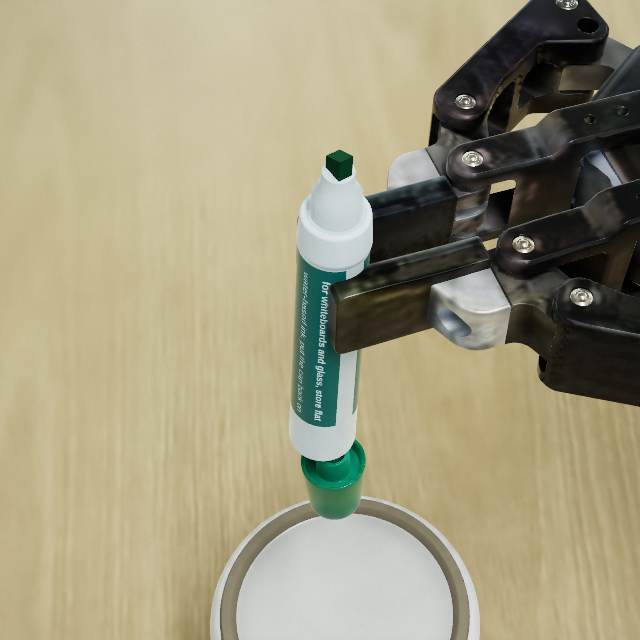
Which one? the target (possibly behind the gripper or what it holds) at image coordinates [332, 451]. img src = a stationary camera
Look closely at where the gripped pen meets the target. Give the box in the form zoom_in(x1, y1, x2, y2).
zoom_in(260, 340, 420, 500)
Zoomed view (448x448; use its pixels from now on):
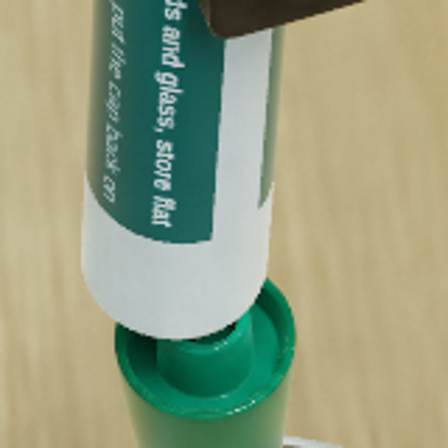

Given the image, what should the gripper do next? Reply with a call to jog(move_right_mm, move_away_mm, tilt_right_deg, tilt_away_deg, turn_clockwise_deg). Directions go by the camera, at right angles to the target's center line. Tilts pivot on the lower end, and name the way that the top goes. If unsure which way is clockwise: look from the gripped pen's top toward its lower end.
jog(2.8, 1.6, -4, -2, 0)
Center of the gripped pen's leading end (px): [173, 261]
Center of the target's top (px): [204, 311]
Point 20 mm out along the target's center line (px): [199, 211]
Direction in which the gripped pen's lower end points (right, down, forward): [-0.03, 0.59, 0.81]
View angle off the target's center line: 29°
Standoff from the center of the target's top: 13.2 mm
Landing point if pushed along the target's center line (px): [177, 326]
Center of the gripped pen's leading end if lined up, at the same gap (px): [201, 246]
